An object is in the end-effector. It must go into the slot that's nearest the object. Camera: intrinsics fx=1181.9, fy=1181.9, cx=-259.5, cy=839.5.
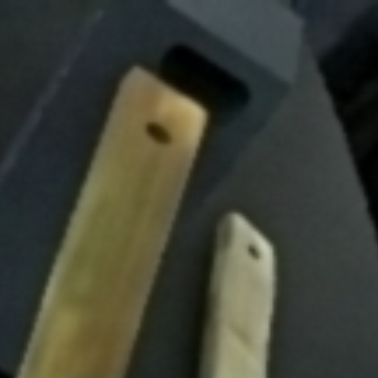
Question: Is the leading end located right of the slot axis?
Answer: No

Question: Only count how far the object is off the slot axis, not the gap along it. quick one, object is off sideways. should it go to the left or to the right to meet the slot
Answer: to the right

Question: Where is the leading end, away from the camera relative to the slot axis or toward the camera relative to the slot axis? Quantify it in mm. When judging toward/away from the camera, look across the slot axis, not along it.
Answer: Toward, 3 mm

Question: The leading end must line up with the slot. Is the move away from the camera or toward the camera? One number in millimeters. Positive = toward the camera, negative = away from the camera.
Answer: -3

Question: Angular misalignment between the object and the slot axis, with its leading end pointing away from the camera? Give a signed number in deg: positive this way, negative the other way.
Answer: -4

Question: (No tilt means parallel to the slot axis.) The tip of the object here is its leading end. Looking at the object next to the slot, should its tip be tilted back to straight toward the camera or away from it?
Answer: Its tip should be tilted back away from the camera.

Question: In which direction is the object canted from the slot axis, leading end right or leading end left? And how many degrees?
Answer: Right, 1°

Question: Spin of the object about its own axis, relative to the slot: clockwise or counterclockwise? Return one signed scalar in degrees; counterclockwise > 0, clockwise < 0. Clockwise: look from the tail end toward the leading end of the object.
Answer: 1
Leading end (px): [163, 100]
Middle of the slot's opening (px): [201, 86]
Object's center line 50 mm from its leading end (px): [118, 232]
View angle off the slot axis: 20°
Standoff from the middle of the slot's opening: 16 mm
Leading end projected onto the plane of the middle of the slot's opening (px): [173, 67]
